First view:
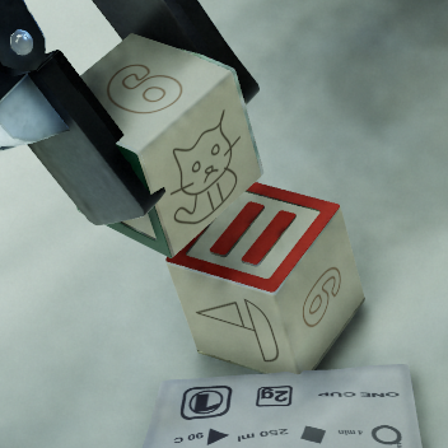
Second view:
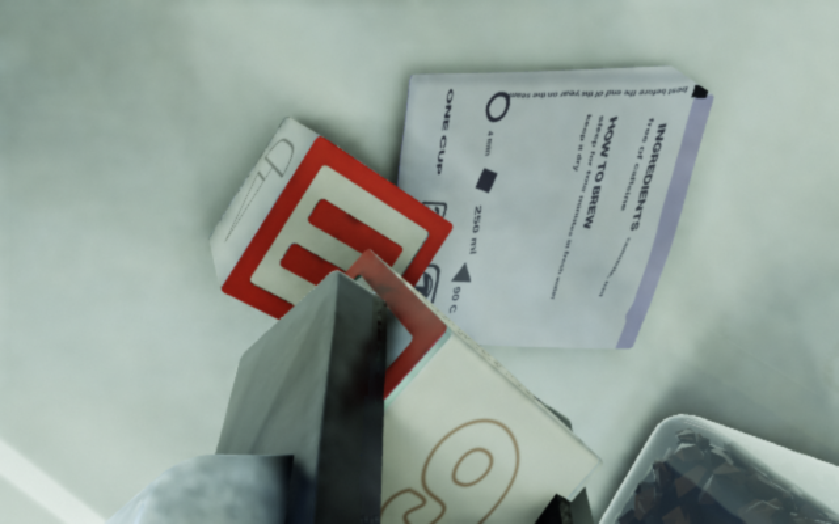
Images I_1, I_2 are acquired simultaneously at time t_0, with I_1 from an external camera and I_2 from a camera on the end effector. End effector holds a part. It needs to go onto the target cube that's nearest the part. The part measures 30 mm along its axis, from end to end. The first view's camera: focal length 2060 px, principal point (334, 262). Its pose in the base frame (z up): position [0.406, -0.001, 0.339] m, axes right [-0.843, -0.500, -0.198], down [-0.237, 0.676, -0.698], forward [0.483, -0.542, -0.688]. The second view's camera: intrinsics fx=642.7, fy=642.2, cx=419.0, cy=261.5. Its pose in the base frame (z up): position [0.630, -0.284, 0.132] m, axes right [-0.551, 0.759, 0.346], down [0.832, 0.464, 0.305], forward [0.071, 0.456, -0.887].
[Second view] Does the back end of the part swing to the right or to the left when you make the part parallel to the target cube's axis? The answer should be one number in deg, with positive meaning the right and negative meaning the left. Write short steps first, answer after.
Leading end at (371, 378)
30 mm back along its center line: (446, 500)
If it were straight, that would be at (446, 504)
The difference has a component of 0.1 px to the left
At about 8.58 px/mm, that's 0.1 / 8.58 = 0.0 mm
Its back end leans asin(0.0 / 30) = 0° that way
Final answer: 0

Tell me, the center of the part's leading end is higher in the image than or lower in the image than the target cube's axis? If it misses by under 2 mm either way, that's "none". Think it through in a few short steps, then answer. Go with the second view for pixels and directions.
Leading end at (371, 378), target cube at (343, 257)
Gap along the axis ≈ 15.9 mm
Pushed straight on, it lands at (345, 336)
Its miss has a component of 79.1 px toward the bottom of the picture
Scale that way ≈ 5.43 px/mm
Offset = 79.1 / 5.43 = 14.6 mm
Final answer: lower

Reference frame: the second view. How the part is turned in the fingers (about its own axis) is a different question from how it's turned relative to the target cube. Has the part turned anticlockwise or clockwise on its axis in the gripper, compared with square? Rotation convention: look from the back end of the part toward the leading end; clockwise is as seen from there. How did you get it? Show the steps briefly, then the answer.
Across its leading end, its midline runs from (306, 451) to (435, 306)
Square in the fingers, that would run from (315, 456) to (428, 300)
So it's rolled about 7° clockwise
Final answer: clockwise

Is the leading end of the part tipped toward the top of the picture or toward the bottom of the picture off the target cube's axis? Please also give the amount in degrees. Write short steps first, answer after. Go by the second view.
Leading end at (371, 378)
30 mm back along its center line: (446, 500)
If it were straight, that would be at (446, 504)
The difference has a component of 3.6 px toward the top of the picture
At about 7.41 px/mm, that's 3.6 / 7.41 = 0.5 mm
Its back end leans asin(0.5 / 30) = 1° that way, so its leading end points toward the bottom of the picture
Final answer: down, 1°

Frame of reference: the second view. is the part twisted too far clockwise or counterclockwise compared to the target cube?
clockwise
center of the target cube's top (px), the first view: (252, 231)
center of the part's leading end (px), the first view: (171, 193)
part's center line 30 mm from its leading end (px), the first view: (136, 88)
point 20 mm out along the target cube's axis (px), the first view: (231, 165)
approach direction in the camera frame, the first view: [0.20, 0.70, 0.69]
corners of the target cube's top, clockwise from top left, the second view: (319, 133), (457, 225), (364, 364), (217, 292)
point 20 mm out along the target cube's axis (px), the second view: (378, 299)
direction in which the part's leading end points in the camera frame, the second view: [-0.35, -0.29, 0.89]
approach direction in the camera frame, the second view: [-0.35, -0.31, 0.89]
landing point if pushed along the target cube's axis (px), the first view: (188, 244)

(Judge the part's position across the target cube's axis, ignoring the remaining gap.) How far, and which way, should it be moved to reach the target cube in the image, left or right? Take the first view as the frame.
14.3 mm right

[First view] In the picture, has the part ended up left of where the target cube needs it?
Yes
